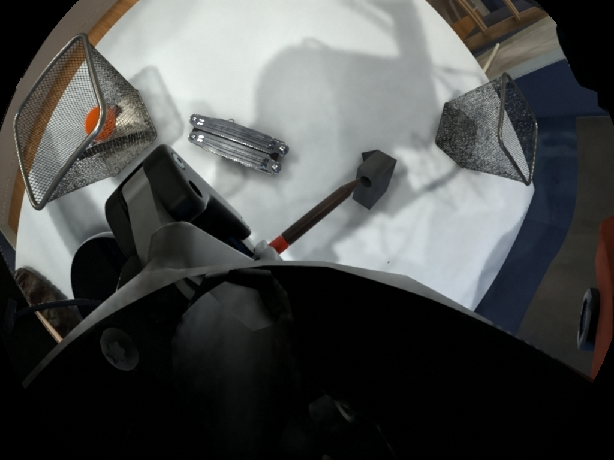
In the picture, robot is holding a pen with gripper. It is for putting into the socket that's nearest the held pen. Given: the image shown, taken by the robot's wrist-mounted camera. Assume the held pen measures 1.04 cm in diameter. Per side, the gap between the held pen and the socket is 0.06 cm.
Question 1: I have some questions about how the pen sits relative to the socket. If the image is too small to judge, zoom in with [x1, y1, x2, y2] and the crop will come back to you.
[300, 130, 400, 230]
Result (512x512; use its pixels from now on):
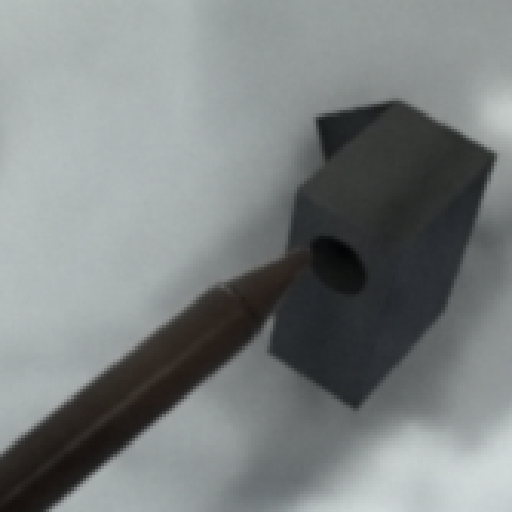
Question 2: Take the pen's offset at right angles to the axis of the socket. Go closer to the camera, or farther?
Farther.
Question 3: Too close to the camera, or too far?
Too close.
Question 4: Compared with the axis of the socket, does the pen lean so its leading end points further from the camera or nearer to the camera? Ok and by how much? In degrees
8.6° nearer
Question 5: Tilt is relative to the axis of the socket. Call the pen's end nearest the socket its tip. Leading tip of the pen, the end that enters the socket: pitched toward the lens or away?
Toward the lens
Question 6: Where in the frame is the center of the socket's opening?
(336, 266)
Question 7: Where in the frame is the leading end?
(307, 252)
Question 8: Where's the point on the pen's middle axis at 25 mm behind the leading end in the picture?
(192, 345)
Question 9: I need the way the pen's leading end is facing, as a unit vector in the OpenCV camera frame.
[0.75, -0.62, 0.21]
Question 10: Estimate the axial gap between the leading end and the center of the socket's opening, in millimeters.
11
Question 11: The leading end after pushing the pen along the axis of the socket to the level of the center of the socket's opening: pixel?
(345, 216)
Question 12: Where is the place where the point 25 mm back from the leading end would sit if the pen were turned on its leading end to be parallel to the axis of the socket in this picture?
(208, 345)
